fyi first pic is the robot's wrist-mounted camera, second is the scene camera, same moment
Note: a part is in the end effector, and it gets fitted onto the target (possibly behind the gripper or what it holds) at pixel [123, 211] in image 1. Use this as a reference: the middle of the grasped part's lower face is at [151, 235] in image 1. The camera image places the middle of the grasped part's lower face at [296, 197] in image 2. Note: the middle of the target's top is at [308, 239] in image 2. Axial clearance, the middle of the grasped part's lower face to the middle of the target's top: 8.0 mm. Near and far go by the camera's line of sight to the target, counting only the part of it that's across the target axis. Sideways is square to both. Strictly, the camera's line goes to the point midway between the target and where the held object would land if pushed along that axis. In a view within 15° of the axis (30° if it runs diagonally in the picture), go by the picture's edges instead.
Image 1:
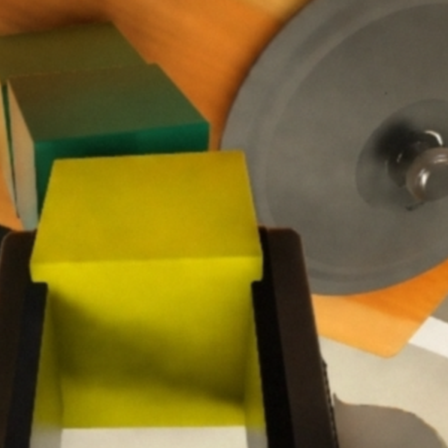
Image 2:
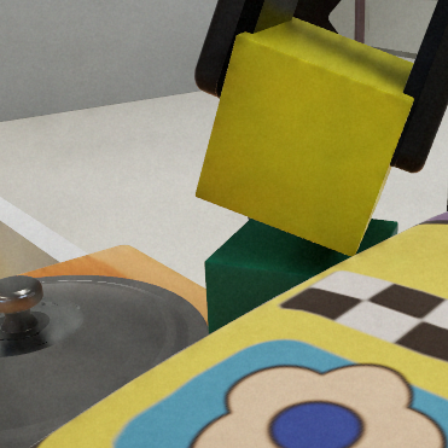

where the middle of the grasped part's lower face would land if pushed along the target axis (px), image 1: [138, 211]
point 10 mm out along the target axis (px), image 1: [140, 242]
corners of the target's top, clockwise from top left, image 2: [201, 260], [263, 204], [400, 220], [365, 282]
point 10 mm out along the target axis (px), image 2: [308, 189]
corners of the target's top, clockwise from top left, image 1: [33, 142], [212, 122], [201, 270], [41, 293]
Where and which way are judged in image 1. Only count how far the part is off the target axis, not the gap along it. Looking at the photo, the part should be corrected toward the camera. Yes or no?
Yes
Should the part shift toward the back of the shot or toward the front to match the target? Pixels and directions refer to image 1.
Toward the front
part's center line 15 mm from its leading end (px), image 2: [320, 124]
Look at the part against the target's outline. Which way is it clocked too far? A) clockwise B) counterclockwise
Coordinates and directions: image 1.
B
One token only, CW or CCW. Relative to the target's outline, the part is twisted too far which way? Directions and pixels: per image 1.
CCW
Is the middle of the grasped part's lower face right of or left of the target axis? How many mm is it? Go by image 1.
2.1 mm right
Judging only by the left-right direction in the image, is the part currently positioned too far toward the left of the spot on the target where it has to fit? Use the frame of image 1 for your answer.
No
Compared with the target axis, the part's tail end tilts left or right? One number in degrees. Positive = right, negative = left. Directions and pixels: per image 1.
-16
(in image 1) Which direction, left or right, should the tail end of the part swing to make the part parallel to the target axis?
right
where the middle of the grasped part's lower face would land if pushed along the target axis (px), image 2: [296, 236]
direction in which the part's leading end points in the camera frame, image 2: [-0.33, 0.85, 0.40]
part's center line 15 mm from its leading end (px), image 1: [150, 290]
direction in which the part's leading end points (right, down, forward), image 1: [0.07, -0.56, 0.83]
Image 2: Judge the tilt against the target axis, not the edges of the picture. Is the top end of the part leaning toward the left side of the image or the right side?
Right side
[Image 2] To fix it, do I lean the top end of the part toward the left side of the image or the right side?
Left side
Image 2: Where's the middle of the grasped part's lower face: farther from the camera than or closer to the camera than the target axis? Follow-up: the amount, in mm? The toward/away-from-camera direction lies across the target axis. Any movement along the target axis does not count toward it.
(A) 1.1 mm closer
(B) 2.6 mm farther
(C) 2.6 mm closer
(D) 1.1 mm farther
D
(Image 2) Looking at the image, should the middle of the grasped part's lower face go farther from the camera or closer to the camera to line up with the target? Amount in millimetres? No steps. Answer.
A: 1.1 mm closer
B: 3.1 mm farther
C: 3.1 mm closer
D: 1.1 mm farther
A
